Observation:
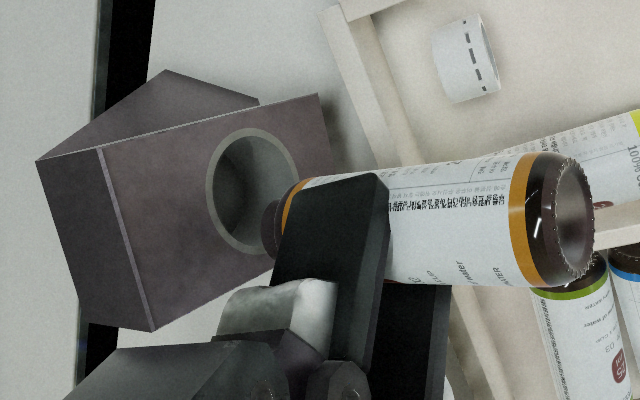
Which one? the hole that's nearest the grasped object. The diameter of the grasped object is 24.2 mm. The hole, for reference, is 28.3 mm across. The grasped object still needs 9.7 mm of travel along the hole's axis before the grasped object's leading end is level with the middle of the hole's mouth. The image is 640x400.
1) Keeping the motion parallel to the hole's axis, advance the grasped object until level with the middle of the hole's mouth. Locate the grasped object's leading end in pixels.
[257, 231]

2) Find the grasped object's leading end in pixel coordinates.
[284, 230]

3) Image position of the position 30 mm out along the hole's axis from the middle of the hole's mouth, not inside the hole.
[346, 182]

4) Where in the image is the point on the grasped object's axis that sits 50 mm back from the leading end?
[469, 222]

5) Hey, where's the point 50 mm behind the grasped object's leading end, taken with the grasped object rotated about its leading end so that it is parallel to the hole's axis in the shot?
[467, 225]

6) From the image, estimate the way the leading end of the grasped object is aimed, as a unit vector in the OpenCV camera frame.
[-0.75, 0.06, 0.65]

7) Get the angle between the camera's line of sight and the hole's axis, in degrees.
42.1°

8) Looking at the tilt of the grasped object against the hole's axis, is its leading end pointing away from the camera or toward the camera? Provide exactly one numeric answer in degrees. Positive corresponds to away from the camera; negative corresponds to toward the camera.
-1.4
